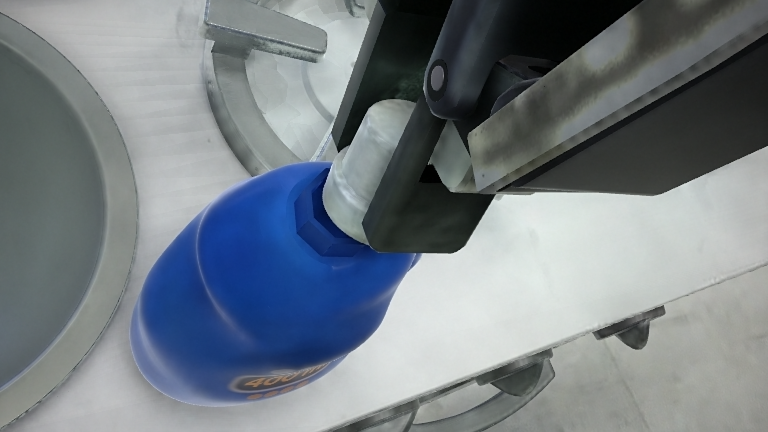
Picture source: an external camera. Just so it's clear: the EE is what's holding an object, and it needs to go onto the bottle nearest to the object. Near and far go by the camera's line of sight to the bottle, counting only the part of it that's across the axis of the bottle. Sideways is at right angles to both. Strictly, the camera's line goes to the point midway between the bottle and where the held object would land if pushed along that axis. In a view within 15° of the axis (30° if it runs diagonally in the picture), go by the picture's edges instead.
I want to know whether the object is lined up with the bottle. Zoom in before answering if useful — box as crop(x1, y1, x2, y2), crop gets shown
crop(270, 100, 500, 330)
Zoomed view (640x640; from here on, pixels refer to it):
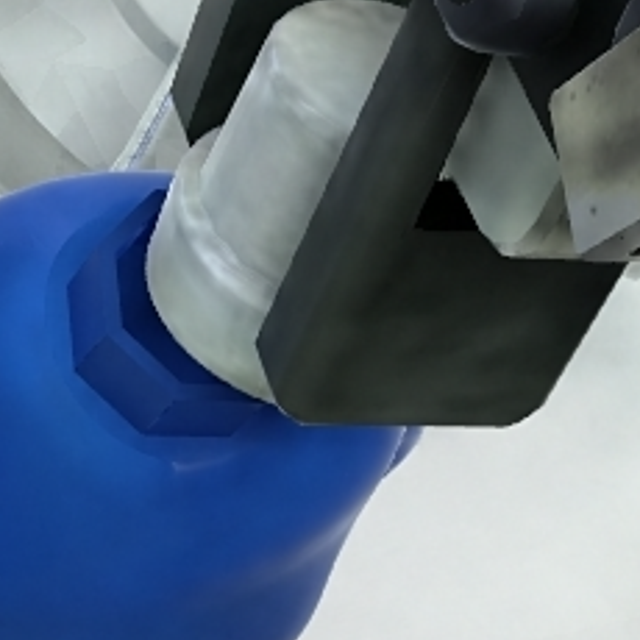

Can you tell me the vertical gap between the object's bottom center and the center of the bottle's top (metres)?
0.0063

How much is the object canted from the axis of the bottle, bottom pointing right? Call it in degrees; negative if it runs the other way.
15

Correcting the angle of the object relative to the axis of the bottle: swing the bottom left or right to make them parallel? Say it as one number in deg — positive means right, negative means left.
-15

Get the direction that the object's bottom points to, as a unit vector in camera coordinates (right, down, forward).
[-0.31, 0.70, 0.65]

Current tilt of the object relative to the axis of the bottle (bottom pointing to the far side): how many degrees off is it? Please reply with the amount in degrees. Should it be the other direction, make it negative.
-16

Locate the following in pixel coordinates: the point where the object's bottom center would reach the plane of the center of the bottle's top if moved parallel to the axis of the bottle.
(266, 332)

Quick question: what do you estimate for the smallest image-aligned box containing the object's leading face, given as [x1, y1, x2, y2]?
[144, 194, 442, 419]

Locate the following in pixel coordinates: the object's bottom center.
(295, 302)

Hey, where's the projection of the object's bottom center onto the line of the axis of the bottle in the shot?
(237, 264)

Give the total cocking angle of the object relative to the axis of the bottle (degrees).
22
